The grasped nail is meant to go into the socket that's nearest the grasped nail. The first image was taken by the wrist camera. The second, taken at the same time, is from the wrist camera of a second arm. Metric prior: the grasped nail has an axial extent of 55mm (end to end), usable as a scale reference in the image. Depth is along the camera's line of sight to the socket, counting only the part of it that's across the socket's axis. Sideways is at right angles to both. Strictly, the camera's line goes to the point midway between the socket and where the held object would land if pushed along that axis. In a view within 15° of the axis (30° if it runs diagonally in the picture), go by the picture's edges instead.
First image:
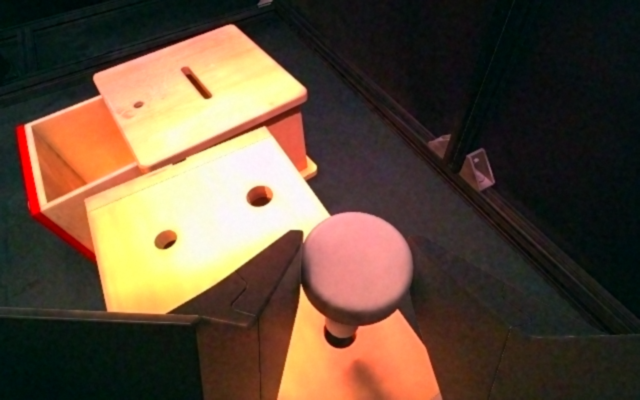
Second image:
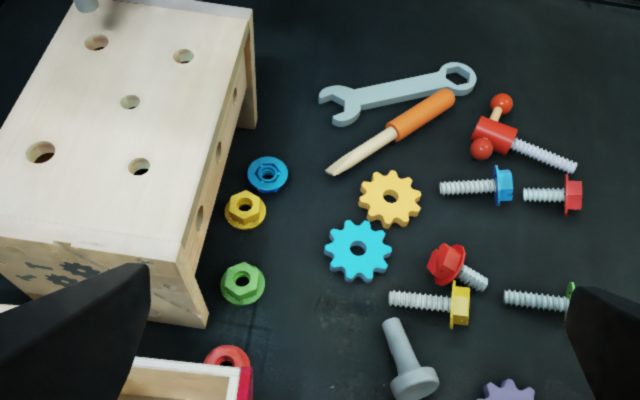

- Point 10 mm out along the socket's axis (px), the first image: (340, 324)
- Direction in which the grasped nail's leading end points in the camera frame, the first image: [-0.03, 0.60, 0.80]
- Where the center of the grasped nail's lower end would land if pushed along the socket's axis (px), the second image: (100, 38)
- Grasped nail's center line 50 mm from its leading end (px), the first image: (355, 264)
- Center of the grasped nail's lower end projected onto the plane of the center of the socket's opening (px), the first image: (341, 339)
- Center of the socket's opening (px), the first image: (340, 331)
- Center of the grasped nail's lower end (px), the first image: (342, 320)
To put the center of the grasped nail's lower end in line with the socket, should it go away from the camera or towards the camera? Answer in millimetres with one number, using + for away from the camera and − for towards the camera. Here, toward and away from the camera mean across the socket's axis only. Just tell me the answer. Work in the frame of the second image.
-2
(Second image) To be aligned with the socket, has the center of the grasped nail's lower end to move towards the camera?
Yes
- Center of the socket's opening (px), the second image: (96, 42)
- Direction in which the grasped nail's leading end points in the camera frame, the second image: [0.00, 0.55, 0.83]
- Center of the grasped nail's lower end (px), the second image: (88, 6)
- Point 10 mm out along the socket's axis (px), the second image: (92, 30)
